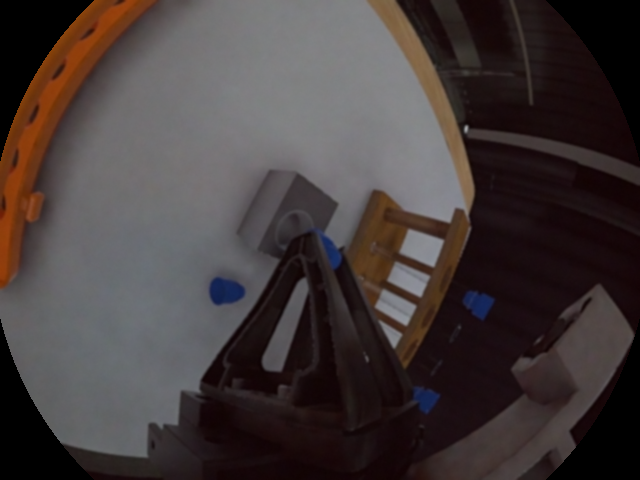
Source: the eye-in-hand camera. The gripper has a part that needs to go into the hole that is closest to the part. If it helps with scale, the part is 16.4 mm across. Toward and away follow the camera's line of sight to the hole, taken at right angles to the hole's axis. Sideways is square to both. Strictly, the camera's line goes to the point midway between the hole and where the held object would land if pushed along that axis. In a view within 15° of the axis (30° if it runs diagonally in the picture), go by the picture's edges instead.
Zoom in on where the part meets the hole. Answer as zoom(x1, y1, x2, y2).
zoom(230, 190, 340, 300)
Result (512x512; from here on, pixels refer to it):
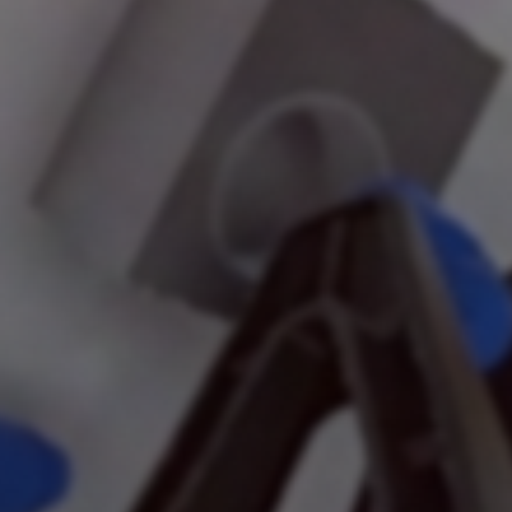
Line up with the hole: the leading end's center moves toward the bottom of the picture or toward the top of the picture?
Up
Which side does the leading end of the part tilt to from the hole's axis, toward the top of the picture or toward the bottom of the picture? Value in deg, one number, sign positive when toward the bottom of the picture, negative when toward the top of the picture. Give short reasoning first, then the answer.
Leading end at x=377, y=250
20 mm back along its center line: x=486, y=338
If it were straight, that would be at x=503, y=313
The difference has a component of 30.0 px toward the bottom of the picture
At about 10.68 px/mm, that's 30.0 / 10.68 = 2.8 mm
Its tail end leans asin(2.8 / 20) = 8° that way, so its leading end points toward the top of the picture
So: -8
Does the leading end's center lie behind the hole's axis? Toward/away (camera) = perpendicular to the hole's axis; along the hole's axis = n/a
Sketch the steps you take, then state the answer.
Leading end at x=377, y=250, hole at x=304, y=198
Gap along the axis ≈ 8.3 mm
Pushed straight in, it lands at x=334, y=228
Its miss has a component of 39.9 px away from the viewer
Scale that way ≈ 7.1 px/mm
Offset = 39.9 / 7.1 = 5.6 mm
So: Yes
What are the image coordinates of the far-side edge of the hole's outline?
x=370, y=231
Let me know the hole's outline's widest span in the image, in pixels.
193 px
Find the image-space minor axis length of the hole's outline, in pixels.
154 px
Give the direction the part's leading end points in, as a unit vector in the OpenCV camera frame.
[-0.54, -0.40, 0.74]
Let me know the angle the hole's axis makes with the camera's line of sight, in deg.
37°
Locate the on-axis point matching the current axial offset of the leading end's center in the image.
x=347, y=219
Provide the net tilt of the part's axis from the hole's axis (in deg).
8°
